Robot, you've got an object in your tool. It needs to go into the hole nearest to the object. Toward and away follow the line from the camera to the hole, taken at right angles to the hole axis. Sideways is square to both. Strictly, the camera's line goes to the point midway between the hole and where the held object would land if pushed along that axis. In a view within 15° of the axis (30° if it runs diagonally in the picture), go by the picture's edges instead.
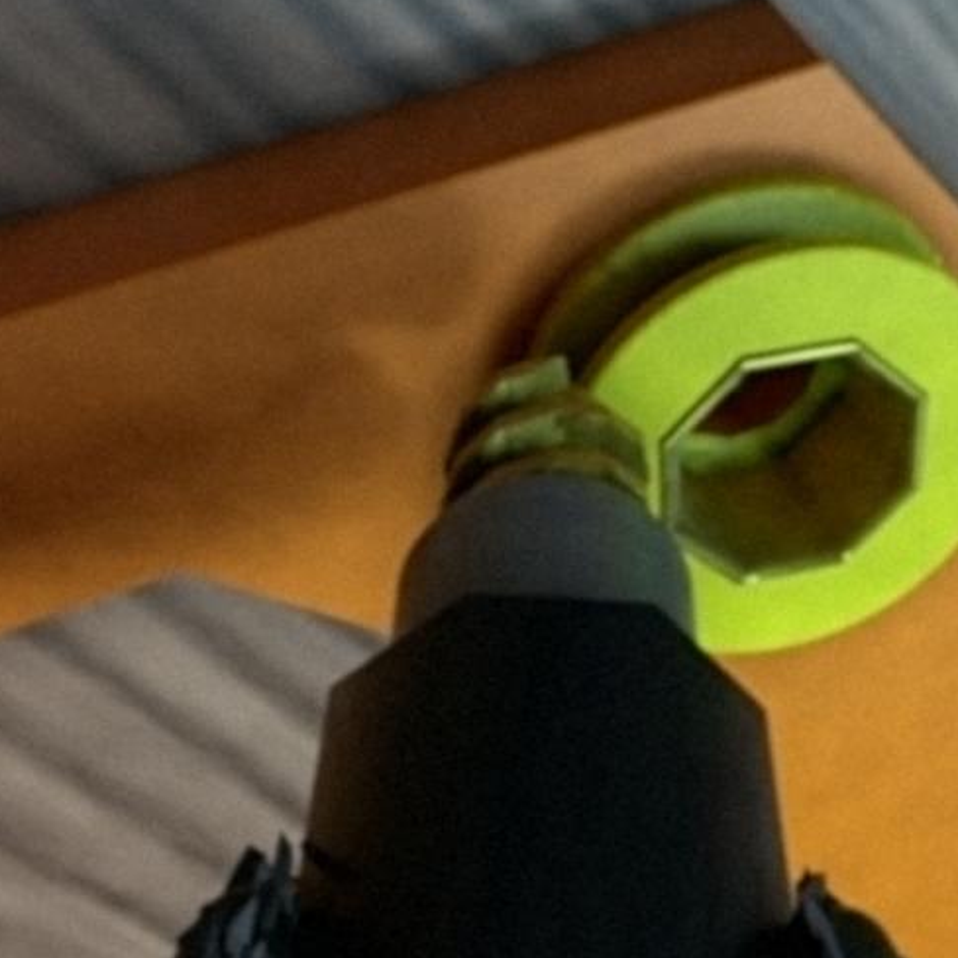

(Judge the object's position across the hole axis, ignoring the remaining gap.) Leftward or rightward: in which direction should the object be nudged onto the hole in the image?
Rightward

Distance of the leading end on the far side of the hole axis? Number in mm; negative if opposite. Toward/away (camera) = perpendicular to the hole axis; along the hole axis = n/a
-16

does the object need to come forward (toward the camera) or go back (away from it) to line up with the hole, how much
back, 16 mm

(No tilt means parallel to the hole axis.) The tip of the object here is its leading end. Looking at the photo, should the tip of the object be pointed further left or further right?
It should be pointed further left.

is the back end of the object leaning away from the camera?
no

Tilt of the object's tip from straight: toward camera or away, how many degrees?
Away, 6.1°
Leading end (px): (548, 432)
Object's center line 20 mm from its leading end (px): (544, 651)
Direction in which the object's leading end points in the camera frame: [-0.05, -0.47, 0.88]
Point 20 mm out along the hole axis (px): (909, 660)
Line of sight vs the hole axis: 41.7 degrees
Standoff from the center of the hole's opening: 5 mm
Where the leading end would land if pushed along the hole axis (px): (530, 387)
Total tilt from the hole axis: 13.5 degrees
